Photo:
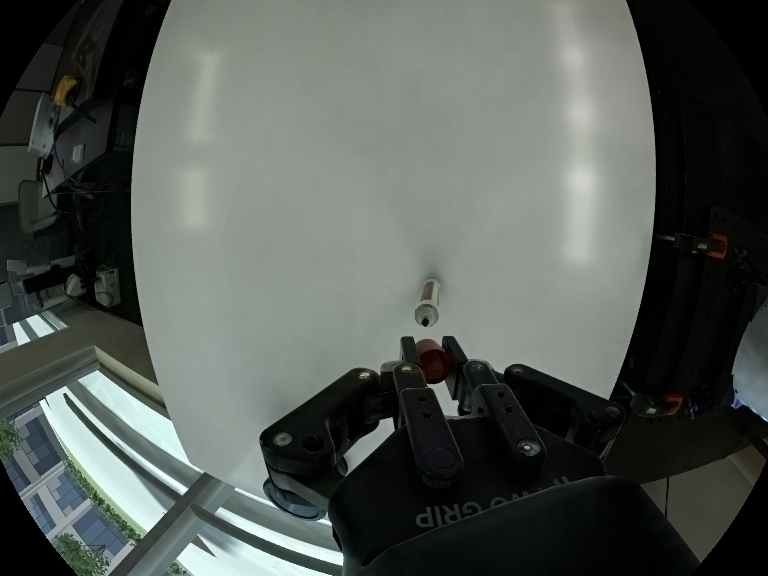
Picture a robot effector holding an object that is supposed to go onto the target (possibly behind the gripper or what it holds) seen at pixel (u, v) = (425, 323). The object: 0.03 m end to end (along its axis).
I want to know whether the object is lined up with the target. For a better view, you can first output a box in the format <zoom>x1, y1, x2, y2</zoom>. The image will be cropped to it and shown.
<zoom>370, 300, 470, 400</zoom>
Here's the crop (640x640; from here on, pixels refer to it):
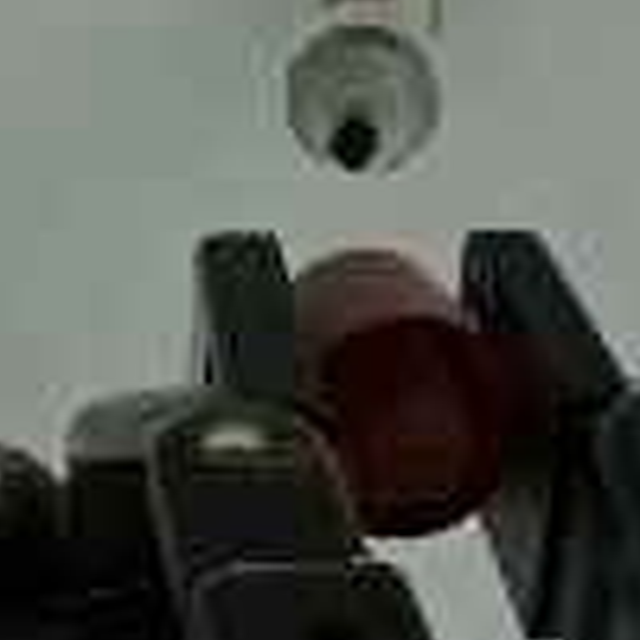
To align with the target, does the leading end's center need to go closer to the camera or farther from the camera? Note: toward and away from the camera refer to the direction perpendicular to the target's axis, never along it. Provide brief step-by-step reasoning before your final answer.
Leading end at (359,340), target at (352,153)
Gap along the axis ≈ 21.6 mm
Pushed straight on, it lands at (372,250)
Its miss has a component of 92.6 px farther from the camera
Scale that way ≈ 8.91 px/mm
Offset = 92.6 / 8.91 = 10.4 mm
Answer: closer
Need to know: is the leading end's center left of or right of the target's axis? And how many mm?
right, 3.8 mm
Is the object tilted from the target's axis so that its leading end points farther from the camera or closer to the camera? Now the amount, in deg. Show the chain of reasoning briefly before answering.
Leading end at (359,340)
30 mm back along its center line: (416,448)
If it were straight, that would be at (334,502)
The difference has a component of 59.3 px closer to the camera
At about 10.84 px/mm, that's 59.3 / 10.84 = 5.5 mm
Its tail end leans asin(5.5 / 30) = 11° that way, so its leading end points farther from the camera
Answer: farther, 11°
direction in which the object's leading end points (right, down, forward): [-0.01, -0.07, 1.00]
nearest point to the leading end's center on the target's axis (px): (336,233)
